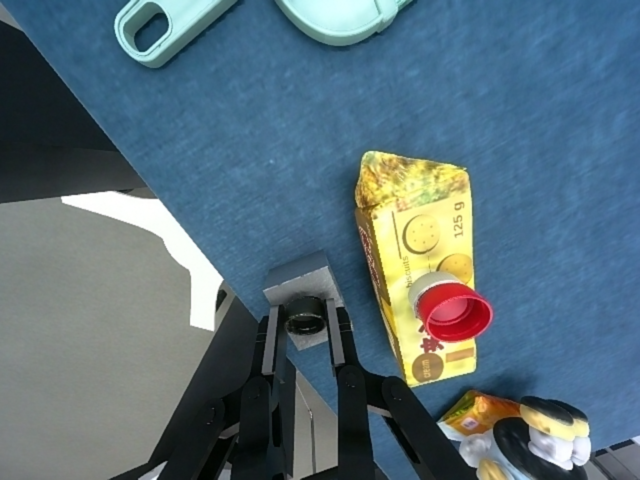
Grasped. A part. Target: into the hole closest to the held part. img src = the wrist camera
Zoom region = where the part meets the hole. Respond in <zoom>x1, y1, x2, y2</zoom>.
<zoom>250, 260, 350, 360</zoom>
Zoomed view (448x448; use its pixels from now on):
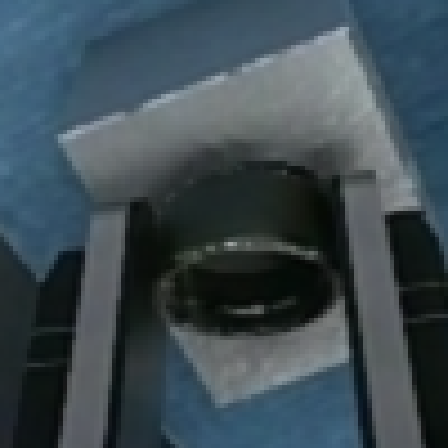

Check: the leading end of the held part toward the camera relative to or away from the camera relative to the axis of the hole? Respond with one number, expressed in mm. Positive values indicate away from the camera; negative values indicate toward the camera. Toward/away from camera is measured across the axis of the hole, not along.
-8.6

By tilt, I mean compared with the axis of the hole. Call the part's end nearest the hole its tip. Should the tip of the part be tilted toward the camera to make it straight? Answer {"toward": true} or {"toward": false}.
{"toward": false}

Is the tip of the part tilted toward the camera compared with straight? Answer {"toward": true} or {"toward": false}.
{"toward": true}
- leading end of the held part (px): (246, 216)
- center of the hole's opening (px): (259, 234)
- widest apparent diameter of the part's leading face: 179 px
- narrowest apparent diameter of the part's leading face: 97 px
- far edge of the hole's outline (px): (261, 302)
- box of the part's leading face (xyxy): [156, 164, 335, 262]
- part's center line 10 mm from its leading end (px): (247, 281)
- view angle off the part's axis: 59°
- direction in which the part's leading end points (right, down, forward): [-0.08, -0.63, 0.77]
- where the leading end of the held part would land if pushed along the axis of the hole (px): (245, 191)
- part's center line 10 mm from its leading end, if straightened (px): (247, 266)
